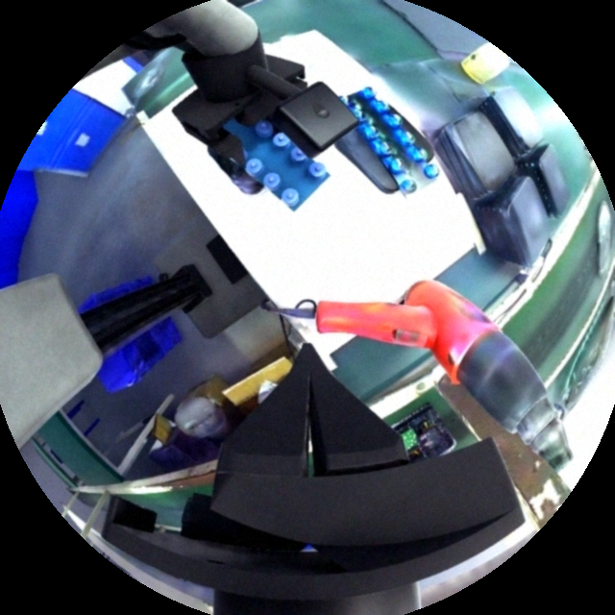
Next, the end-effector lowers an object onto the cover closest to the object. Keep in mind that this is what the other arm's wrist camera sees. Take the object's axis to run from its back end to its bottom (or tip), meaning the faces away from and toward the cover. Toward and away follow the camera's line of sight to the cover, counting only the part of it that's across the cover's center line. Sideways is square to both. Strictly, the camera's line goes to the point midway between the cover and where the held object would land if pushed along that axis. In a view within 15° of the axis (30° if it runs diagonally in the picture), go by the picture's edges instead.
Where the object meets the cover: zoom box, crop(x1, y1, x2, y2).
crop(210, 70, 410, 270)
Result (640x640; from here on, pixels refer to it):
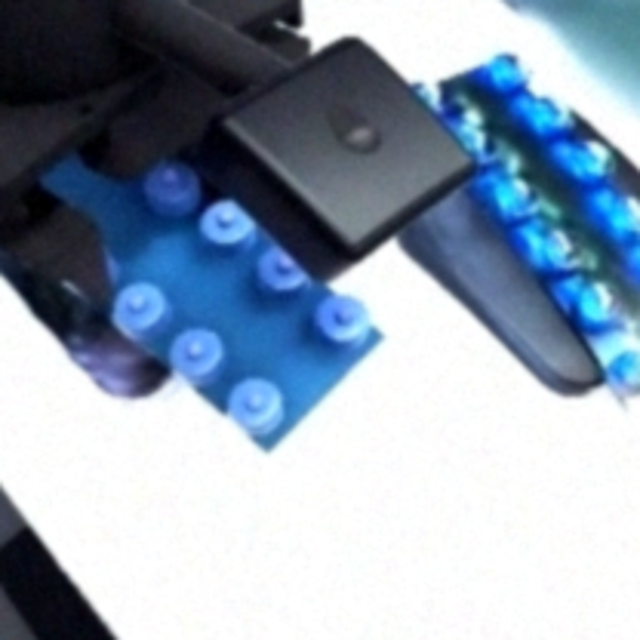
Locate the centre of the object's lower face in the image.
(163, 259)
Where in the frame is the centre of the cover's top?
(154, 234)
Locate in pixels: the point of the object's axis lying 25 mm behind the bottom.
(151, 235)
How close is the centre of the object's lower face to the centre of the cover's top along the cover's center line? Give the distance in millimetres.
Hard to tell from this far: about 0 to 22 mm. A closer look would settle it.
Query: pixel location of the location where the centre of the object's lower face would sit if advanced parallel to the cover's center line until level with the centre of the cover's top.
(170, 275)
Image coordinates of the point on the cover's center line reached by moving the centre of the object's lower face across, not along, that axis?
(146, 217)
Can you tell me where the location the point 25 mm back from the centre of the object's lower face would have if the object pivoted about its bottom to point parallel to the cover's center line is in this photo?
(150, 233)
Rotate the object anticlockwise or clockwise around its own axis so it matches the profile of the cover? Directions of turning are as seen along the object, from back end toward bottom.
Clockwise
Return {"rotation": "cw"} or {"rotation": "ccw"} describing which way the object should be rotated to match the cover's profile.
{"rotation": "cw"}
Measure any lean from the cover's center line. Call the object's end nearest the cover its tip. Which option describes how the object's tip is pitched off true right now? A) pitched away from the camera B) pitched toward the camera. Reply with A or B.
A
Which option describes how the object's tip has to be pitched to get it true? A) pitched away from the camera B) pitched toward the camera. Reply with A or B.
B
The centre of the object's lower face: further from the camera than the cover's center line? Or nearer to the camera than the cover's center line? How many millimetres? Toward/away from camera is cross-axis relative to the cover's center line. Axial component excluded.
Nearer, 21.4 mm
